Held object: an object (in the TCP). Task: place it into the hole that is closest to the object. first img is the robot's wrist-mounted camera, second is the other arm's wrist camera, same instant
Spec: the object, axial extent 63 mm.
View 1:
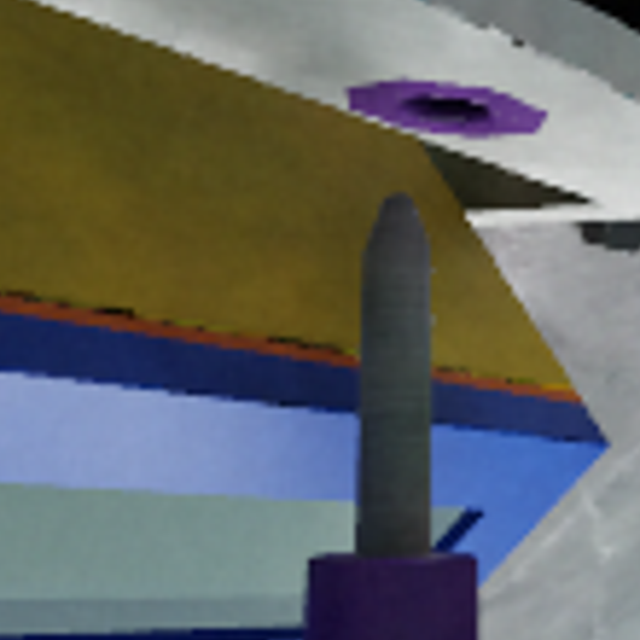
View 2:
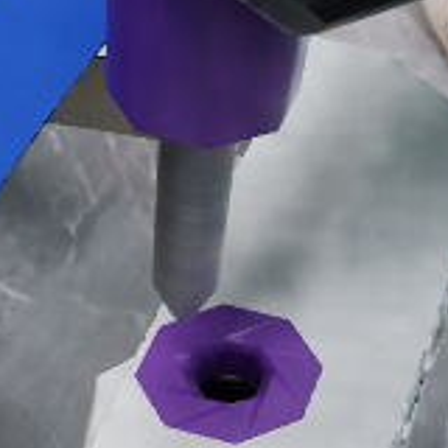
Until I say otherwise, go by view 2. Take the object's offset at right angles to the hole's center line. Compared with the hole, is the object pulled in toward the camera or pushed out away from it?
Pushed out
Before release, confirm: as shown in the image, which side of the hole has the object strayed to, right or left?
Left
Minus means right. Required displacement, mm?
-4.3 mm
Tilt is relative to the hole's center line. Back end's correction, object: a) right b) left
b
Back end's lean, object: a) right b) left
a
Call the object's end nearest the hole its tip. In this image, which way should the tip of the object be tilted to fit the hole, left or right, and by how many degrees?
Right, 4.4 degrees
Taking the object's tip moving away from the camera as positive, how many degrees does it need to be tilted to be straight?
-5.3°
